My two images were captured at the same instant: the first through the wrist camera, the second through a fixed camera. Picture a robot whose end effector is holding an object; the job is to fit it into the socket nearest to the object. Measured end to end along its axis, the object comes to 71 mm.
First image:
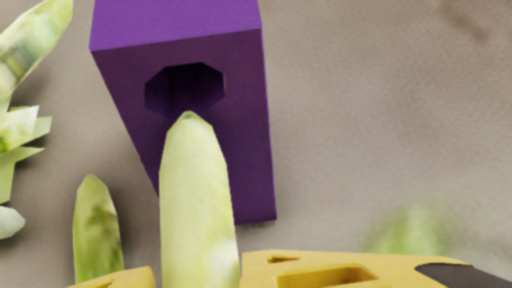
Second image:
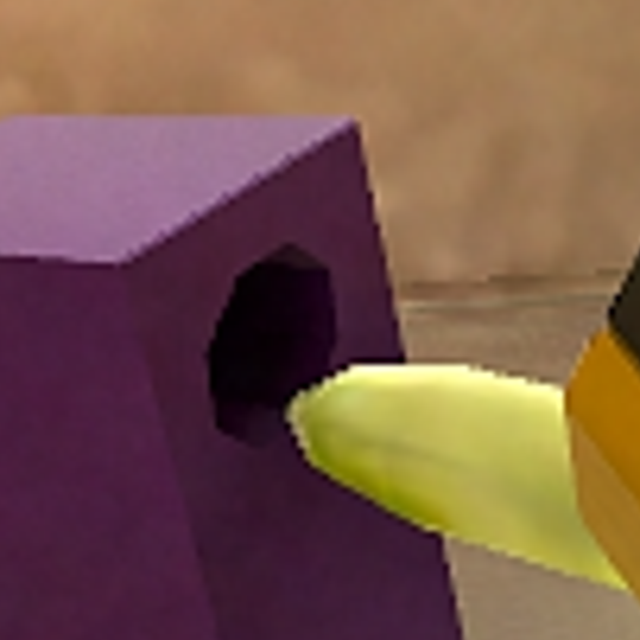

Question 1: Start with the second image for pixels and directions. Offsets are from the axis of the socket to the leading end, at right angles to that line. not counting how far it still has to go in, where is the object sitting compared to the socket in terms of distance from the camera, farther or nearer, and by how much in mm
farther, 2.5 mm
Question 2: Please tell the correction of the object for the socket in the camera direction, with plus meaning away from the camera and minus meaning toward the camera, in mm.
-2.5 mm
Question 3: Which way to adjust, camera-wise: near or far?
Near.
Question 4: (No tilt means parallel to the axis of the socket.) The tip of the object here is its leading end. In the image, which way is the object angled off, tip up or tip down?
Tip up
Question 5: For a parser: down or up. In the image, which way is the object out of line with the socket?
down
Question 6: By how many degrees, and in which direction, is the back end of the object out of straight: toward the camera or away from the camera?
4°, away from the camera
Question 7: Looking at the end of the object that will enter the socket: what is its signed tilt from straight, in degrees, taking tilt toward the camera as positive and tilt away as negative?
4°
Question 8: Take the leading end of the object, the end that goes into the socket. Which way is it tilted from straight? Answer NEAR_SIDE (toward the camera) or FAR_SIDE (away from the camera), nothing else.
NEAR_SIDE
